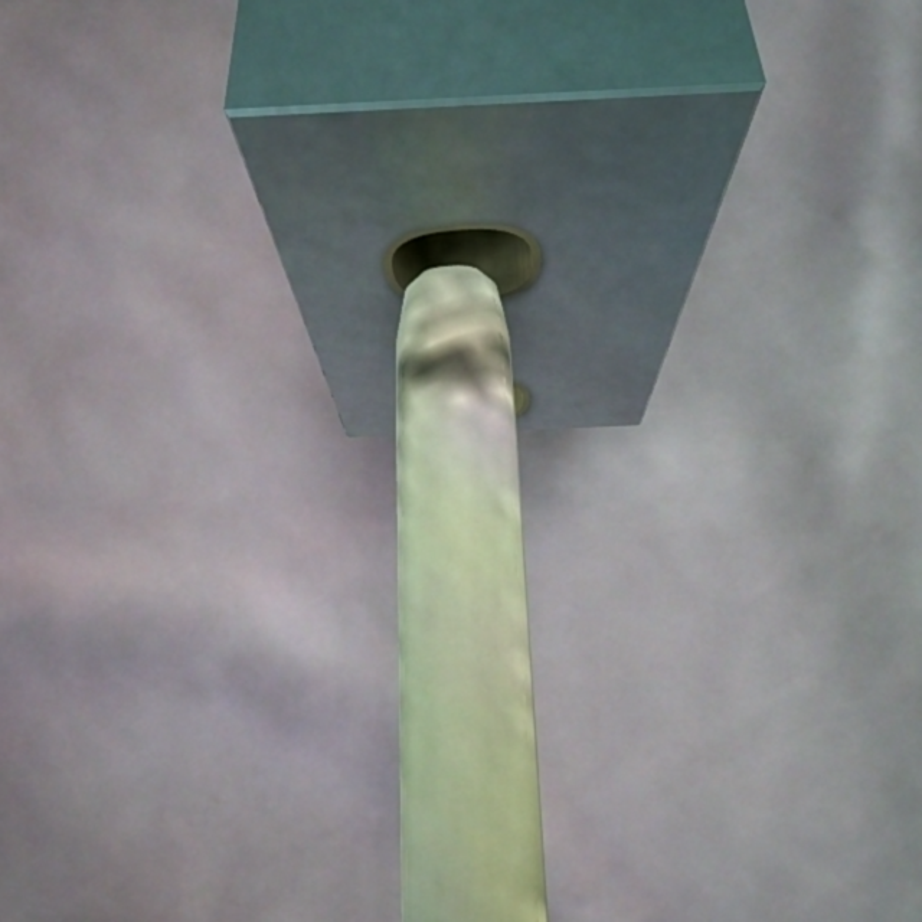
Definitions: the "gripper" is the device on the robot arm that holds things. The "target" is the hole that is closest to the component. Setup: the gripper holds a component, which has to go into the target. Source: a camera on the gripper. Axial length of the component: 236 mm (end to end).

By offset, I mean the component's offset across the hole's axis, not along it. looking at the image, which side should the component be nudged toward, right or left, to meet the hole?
right
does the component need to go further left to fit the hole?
no
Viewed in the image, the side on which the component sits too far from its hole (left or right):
Left
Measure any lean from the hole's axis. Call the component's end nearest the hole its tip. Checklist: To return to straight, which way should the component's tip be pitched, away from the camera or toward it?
The tip should be pitched 5° away from the camera.
